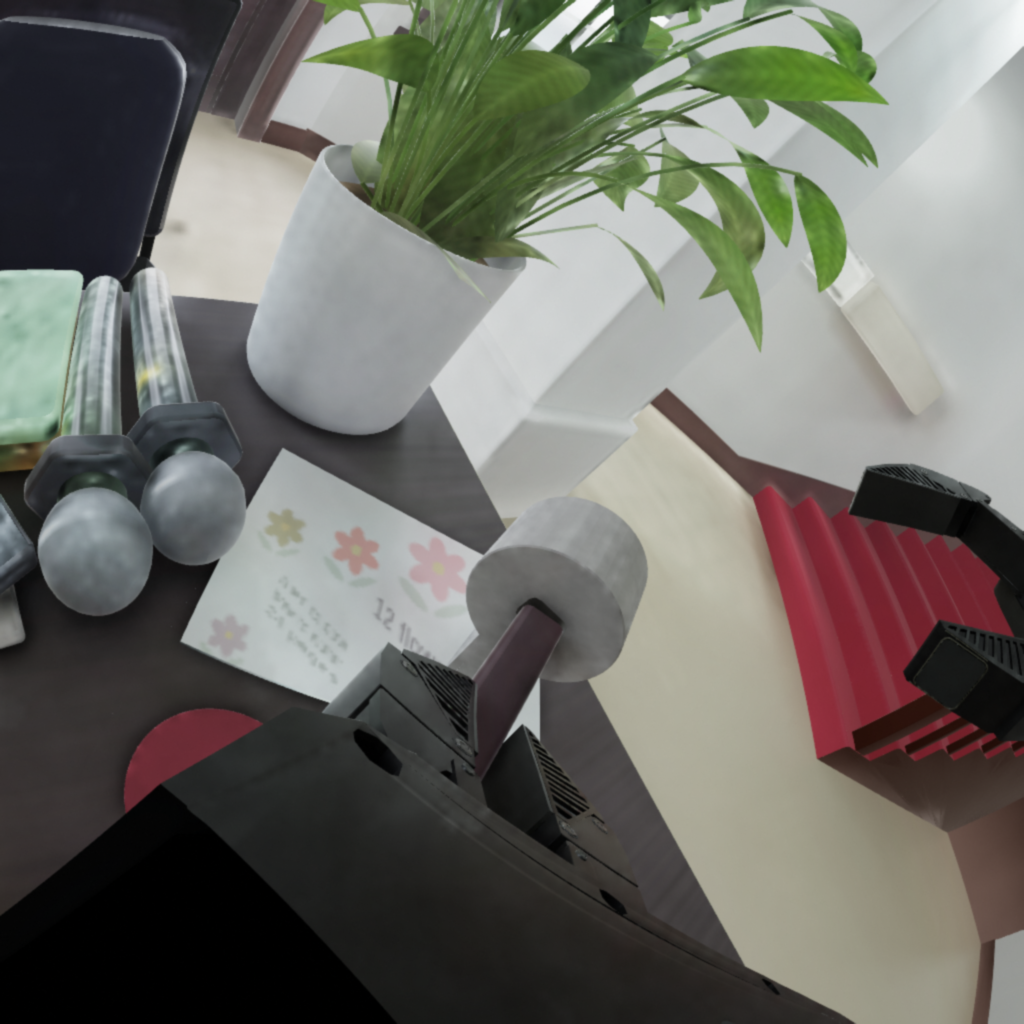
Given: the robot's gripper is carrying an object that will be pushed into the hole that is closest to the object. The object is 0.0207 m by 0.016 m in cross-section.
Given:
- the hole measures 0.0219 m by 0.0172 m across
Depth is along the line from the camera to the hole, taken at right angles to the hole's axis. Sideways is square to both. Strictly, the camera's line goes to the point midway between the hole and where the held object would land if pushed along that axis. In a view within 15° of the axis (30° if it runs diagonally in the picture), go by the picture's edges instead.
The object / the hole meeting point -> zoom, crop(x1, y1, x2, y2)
crop(440, 550, 640, 750)
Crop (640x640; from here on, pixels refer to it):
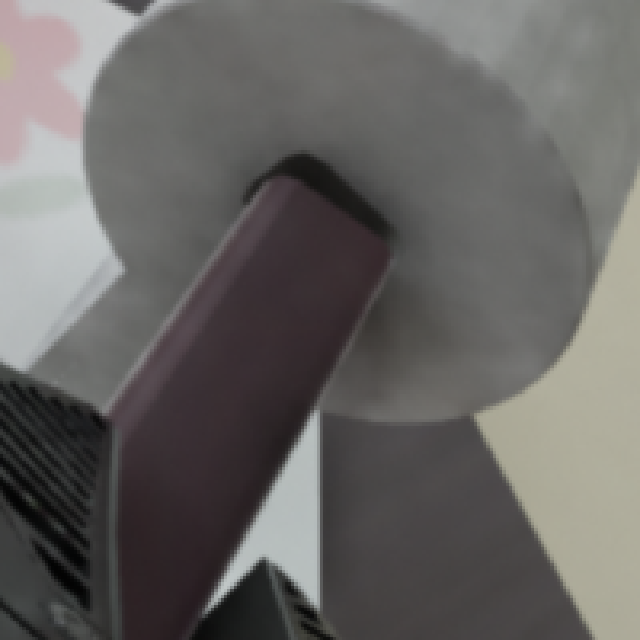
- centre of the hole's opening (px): (323,224)
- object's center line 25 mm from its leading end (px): (247,351)
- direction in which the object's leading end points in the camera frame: [0.36, -0.34, 0.87]
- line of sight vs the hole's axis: 44.2°
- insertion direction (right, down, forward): [0.41, -0.43, 0.80]
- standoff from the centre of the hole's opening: 5.6 mm
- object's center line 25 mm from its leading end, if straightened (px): (237,364)
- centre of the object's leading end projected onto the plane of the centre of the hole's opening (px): (326,222)

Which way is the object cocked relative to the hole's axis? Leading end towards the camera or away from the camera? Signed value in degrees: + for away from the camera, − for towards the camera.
6.9

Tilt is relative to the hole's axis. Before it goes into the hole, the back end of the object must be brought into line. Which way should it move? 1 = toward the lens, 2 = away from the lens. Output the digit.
2

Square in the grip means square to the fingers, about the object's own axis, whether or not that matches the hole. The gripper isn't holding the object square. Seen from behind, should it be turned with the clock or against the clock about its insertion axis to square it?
It should be turned with the clock.

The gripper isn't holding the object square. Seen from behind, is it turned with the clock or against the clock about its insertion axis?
It's turned against the clock.

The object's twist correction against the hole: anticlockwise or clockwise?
The twist correction is clockwise.
